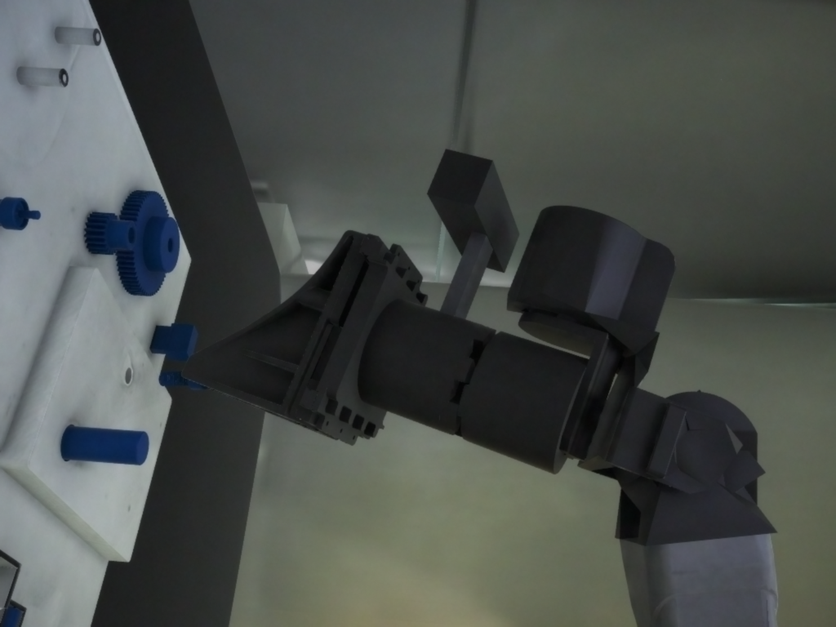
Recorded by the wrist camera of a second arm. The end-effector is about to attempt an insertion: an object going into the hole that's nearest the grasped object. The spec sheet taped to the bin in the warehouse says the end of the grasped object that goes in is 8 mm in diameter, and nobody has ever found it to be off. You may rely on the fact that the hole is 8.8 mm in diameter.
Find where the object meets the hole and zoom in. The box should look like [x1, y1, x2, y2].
[100, 330, 200, 430]
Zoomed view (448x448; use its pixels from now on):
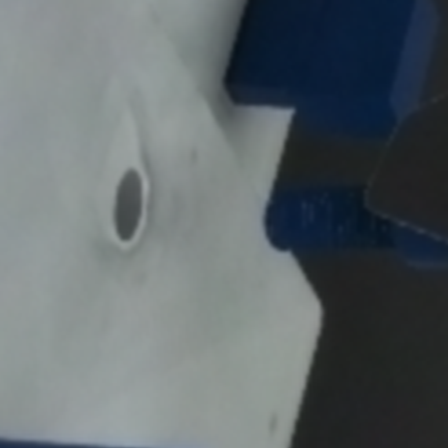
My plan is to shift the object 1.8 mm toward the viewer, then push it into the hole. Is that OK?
Not yet. Tilt the object's rear end 5 degrees toward the bottom of the picture and 18 degrees away from the viewer, pivoting on its leading end. Then make that move, and guide it straight in.
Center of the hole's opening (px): [129, 205]
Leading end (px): [283, 218]
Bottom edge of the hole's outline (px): [126, 241]
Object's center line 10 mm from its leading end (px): [350, 217]
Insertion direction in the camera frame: [-1.00, -0.07, 0.05]
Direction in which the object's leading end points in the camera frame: [-0.94, 0.05, 0.35]
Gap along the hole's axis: 18.9 mm
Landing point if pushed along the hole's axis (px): [135, 208]
